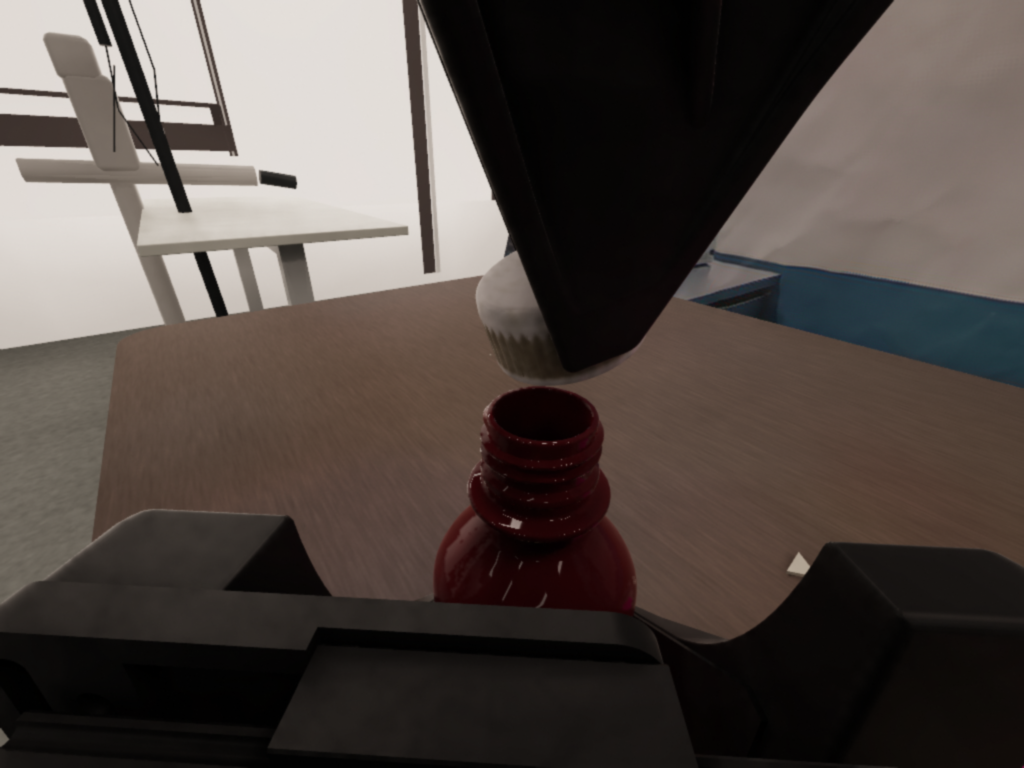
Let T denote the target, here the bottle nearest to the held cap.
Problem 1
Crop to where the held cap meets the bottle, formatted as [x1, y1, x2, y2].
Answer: [470, 220, 720, 470]
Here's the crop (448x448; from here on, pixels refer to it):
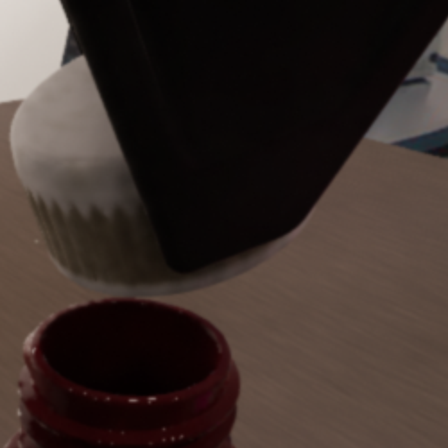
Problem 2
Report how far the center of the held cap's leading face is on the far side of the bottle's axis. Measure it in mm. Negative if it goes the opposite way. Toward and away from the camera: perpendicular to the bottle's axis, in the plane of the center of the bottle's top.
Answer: 1.1
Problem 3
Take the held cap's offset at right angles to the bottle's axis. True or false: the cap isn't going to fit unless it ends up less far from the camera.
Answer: True
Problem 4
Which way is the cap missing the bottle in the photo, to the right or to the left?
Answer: It's missing it to the right.
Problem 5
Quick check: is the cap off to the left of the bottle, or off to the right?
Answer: It's off to the right.
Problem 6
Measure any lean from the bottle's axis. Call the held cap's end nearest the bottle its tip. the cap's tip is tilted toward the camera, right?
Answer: no
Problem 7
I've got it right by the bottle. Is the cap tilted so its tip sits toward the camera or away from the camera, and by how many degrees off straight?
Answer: Tip away from the camera, 14°
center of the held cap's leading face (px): (177, 207)
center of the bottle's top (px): (130, 343)
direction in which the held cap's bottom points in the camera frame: [0.30, 0.74, 0.60]
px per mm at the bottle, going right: 8.3
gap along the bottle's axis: 17.3 mm
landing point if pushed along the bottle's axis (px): (166, 341)
